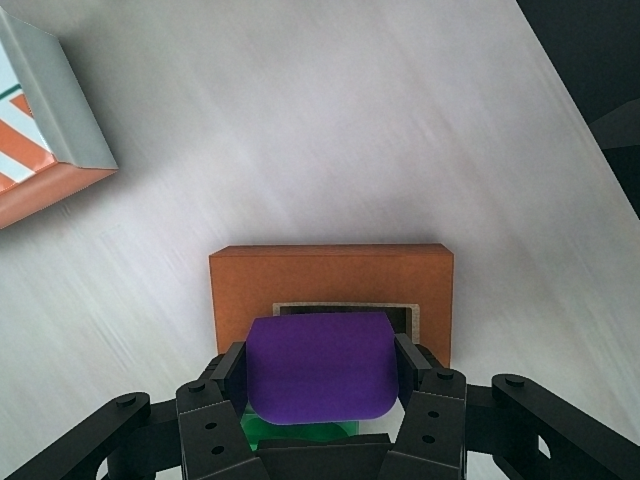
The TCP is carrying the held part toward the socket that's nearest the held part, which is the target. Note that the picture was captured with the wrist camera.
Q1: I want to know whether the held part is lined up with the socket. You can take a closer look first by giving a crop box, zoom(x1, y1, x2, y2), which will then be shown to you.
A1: zoom(220, 160, 540, 480)
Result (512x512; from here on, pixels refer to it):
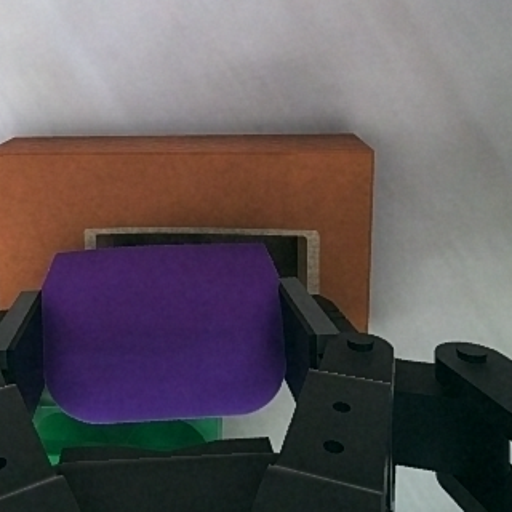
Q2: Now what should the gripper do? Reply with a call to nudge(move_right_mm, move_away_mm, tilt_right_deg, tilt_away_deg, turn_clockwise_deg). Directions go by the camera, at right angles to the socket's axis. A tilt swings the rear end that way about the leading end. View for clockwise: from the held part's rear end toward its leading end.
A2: nudge(11.0, -2.4, -9, -2, 0)
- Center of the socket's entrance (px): (199, 284)
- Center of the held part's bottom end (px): (161, 291)
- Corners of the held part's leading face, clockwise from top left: (54, 248), (265, 239), (263, 331), (62, 340)
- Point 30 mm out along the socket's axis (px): (193, 338)
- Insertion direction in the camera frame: [0.13, -0.17, 0.98]
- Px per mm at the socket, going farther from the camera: 3.0
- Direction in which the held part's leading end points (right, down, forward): [-0.02, -0.24, 0.97]
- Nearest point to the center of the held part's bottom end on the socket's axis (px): (199, 292)
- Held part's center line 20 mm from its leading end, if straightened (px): (152, 326)
